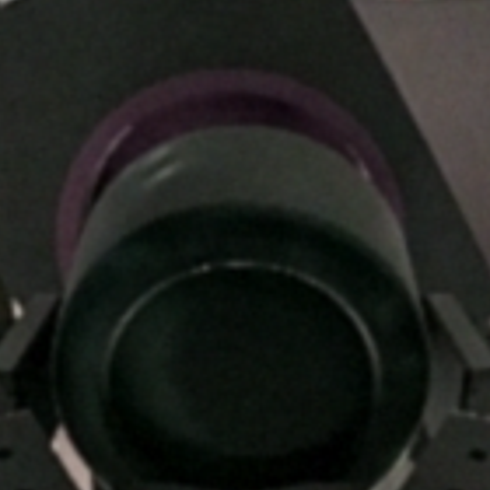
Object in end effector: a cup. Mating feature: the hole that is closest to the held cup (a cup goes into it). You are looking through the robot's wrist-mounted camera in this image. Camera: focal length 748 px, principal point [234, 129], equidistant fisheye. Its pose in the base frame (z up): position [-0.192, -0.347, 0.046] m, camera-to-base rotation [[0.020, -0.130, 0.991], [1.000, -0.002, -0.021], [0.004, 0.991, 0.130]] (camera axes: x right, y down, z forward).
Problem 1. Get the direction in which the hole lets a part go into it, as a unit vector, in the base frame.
[1.00, 0.00, 0.00]
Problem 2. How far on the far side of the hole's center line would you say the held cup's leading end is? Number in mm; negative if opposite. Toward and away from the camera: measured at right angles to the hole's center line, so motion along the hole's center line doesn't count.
4
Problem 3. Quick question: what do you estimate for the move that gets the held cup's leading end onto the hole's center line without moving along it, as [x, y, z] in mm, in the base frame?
[0.0, -3.3, -4.6]
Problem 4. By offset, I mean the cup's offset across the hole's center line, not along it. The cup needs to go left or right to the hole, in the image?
Left
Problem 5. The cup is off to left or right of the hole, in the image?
Right
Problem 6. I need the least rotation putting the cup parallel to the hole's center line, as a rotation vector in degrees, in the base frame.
[0, 0, 0]
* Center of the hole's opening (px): [229, 246]
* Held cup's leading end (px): [241, 293]
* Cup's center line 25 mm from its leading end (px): [241, 338]
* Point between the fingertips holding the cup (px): [242, 340]
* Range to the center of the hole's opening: 19.2 cm
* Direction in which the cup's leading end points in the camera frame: [0.01, -0.14, 0.99]
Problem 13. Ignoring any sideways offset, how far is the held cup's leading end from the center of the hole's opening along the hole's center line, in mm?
Unclear at this size: about 20 to 40 mm. A closer look would settle it.
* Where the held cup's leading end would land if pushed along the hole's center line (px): [242, 263]
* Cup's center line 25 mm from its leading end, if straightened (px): [240, 337]
